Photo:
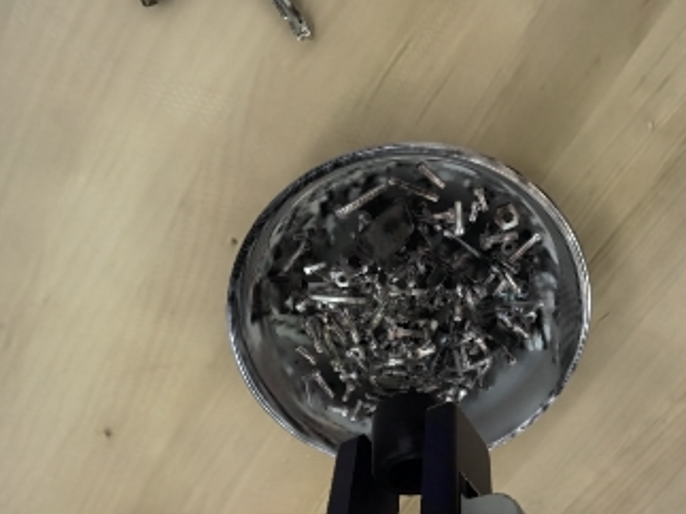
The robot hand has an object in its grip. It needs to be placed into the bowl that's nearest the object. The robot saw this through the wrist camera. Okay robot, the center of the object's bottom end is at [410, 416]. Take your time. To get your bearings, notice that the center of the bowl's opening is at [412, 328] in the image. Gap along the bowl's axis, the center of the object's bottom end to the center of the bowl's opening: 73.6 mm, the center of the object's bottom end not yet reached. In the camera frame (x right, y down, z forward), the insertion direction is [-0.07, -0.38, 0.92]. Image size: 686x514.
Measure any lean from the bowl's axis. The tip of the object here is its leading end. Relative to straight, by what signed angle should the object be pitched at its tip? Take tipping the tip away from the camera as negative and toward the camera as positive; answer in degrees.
-15°

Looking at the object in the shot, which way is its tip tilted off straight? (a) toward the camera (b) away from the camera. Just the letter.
a

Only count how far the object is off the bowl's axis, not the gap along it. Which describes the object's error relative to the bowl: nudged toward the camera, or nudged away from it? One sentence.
It's nudged toward the camera.

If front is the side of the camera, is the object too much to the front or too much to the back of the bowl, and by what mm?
Too much to the front, 13 mm.

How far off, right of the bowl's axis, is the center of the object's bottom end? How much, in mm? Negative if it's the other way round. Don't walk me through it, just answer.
-1
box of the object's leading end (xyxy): [371, 390, 448, 440]
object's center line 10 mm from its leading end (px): [412, 449]
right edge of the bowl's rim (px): [585, 324]
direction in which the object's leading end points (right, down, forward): [-0.10, -0.61, 0.79]
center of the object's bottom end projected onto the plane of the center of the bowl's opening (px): [409, 298]
